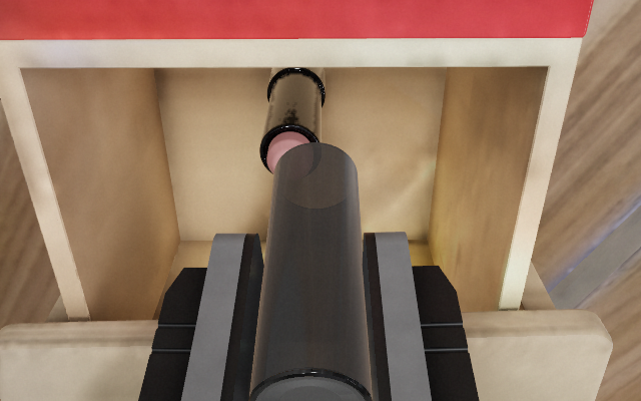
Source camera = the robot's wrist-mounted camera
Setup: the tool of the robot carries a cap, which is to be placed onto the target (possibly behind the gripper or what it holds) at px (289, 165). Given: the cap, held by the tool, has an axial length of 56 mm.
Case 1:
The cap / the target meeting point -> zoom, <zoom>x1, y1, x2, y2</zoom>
<zoom>190, 40, 440, 290</zoom>
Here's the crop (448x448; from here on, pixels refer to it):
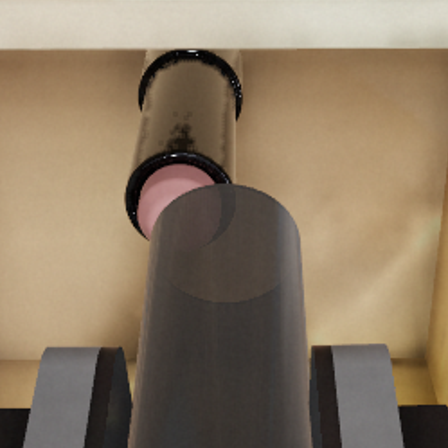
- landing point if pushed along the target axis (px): (225, 196)

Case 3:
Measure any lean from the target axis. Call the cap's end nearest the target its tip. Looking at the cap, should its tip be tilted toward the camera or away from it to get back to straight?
away

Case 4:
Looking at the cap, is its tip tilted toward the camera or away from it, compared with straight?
toward
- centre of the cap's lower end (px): (225, 246)

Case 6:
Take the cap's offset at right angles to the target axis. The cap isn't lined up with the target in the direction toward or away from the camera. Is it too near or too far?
Too near

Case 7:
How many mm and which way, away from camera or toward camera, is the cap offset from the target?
4.8 mm toward the camera.
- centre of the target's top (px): (178, 225)
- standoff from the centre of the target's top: 13.7 mm
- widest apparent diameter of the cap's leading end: 150 px
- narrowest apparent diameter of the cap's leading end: 120 px

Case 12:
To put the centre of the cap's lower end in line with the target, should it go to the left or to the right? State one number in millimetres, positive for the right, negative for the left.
-6.2

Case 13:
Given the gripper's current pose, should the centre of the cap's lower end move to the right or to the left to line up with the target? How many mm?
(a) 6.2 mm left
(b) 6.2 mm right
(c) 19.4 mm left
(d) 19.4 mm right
a
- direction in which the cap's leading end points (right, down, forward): [0.01, -0.63, 0.78]
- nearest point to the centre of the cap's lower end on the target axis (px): (174, 277)
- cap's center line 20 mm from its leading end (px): (222, 356)
